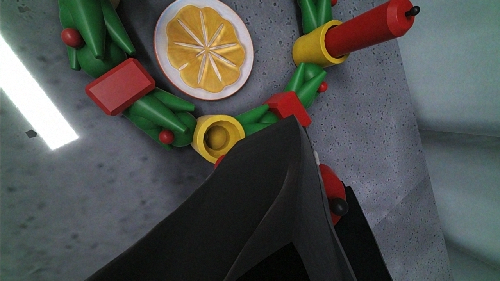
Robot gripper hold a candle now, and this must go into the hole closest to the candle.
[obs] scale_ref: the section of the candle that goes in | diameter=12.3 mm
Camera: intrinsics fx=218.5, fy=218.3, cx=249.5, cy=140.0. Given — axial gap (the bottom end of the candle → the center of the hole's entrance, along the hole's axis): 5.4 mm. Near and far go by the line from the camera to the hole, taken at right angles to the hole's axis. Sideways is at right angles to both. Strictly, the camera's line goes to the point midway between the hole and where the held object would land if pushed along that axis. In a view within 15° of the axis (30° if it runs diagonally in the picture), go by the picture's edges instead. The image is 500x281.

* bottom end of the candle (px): (226, 166)
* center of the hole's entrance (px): (222, 139)
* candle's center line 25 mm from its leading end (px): (250, 175)
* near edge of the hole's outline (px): (205, 130)
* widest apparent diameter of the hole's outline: 39 px
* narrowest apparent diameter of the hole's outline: 37 px
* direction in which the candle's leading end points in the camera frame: [-0.45, -0.02, 0.89]
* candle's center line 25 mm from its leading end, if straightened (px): (247, 181)
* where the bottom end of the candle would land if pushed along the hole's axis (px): (222, 164)

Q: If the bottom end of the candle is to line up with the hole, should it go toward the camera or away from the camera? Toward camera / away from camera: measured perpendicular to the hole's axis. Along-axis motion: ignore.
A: toward

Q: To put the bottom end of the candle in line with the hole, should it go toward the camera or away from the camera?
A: toward

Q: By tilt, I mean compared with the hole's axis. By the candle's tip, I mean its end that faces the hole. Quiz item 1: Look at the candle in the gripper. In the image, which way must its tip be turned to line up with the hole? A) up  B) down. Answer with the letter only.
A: A

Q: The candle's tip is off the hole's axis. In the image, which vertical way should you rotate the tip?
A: Up

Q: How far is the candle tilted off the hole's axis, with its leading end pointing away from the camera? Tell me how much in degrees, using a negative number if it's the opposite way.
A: -0.1
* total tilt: 5.9°
